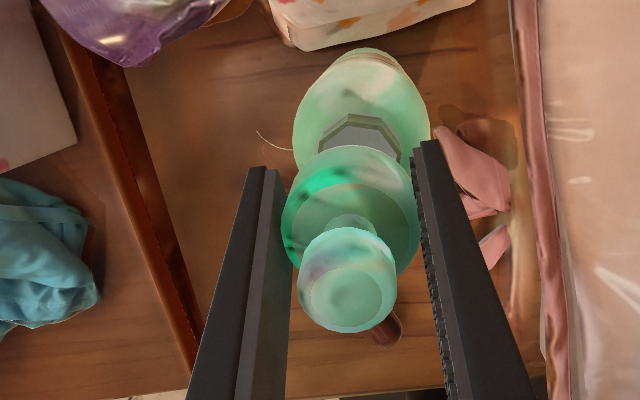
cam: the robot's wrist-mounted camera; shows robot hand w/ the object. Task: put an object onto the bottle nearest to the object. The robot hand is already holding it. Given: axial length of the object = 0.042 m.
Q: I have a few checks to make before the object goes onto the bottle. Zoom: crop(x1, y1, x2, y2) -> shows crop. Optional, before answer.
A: crop(260, 100, 520, 360)
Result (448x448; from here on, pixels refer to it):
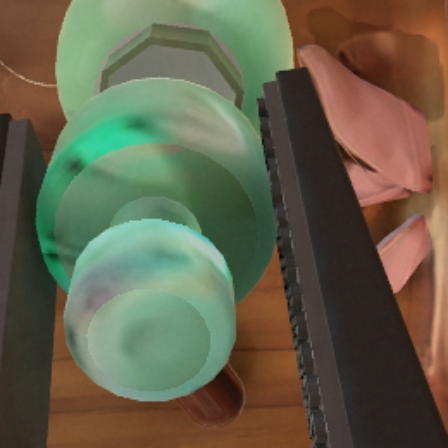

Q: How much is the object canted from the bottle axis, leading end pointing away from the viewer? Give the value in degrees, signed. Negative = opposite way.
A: -5

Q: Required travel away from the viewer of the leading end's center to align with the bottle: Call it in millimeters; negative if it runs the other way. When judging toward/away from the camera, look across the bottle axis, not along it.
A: -3.3

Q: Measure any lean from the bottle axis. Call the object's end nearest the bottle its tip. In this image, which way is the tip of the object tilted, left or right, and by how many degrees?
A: Left, 2 degrees

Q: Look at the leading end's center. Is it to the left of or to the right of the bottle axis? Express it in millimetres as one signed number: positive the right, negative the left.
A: -0.1

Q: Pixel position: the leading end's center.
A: [158, 180]

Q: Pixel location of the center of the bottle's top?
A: [168, 110]

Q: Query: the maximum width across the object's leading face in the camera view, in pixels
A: 217

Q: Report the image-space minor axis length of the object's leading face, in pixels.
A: 196

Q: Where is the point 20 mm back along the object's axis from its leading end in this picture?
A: [154, 243]

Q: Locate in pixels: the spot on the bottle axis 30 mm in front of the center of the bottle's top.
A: [161, 161]

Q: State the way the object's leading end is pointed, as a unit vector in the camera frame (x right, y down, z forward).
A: [0.08, -0.42, 0.91]

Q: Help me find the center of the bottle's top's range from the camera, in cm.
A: 16.1 cm

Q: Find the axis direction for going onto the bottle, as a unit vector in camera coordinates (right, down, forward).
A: [0.10, -0.33, 0.94]

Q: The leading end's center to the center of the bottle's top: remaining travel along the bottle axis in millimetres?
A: 29.1 mm

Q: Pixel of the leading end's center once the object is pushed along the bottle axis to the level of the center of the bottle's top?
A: [165, 127]

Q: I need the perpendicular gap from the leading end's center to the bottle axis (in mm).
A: 3.3

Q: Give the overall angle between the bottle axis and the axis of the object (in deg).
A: 5
